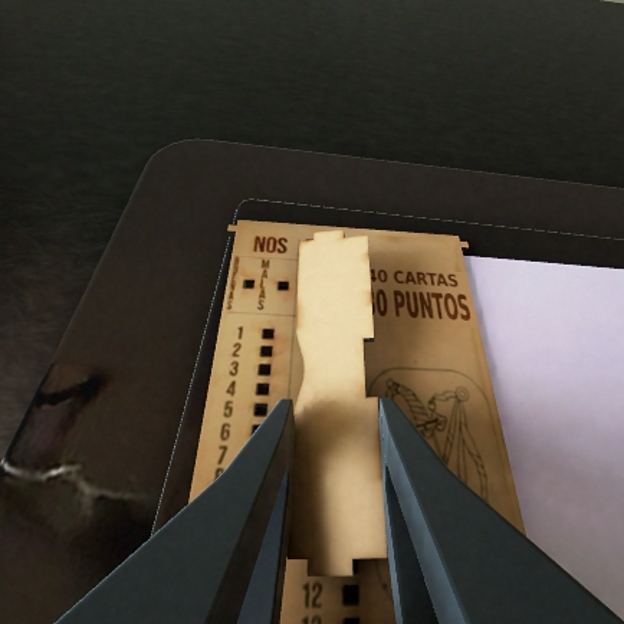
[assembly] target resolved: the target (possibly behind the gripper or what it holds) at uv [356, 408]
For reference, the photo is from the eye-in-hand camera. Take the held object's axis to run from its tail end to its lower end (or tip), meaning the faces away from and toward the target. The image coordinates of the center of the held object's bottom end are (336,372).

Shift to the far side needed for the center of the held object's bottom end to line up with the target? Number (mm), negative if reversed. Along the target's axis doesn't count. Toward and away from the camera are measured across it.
-3.6
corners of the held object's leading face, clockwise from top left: (301,239), (367,233), (388,574), (289,575)
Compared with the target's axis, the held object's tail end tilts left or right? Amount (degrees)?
left, 11 deg
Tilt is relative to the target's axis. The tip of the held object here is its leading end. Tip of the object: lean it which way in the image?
Left
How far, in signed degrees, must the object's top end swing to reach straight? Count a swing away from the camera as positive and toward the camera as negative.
+9°
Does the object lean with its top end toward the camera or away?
toward
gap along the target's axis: 10.8 mm
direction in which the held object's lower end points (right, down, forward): [0.12, 0.50, 0.86]
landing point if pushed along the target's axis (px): (332,387)
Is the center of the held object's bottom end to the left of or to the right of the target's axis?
left
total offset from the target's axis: 8.9 mm
